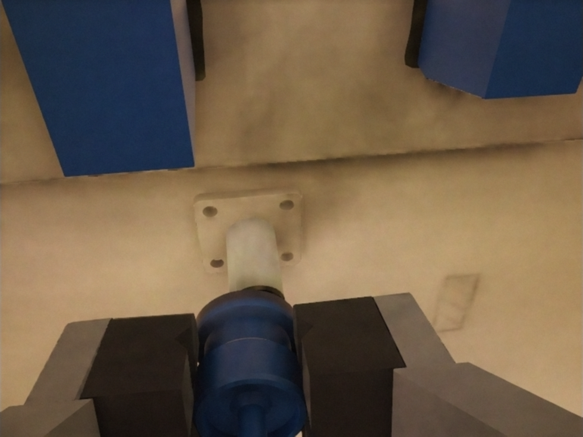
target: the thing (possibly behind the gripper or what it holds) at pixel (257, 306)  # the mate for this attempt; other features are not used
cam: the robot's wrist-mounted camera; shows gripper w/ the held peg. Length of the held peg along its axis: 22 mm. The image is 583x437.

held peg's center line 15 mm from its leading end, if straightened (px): (255,435)
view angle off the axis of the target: 53°
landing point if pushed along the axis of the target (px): (243,290)

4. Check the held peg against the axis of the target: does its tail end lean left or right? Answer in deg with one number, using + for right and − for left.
-1

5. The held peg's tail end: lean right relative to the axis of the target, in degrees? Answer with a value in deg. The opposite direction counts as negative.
-1
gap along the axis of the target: 6.7 mm

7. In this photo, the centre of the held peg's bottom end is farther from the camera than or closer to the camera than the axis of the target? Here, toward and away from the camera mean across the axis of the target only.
closer

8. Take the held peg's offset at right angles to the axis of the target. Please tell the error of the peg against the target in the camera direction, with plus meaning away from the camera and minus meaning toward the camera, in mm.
-4.0 mm
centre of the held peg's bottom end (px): (246,329)

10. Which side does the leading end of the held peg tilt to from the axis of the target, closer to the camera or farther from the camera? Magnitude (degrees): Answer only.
farther, 13°

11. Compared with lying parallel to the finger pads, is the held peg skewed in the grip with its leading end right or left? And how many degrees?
0°
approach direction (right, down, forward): [-0.12, -0.69, 0.72]
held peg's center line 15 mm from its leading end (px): (251,419)

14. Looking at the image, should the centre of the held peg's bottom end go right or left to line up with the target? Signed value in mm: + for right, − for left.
1.9

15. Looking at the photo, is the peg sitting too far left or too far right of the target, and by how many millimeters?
Too far left, 1.9 mm
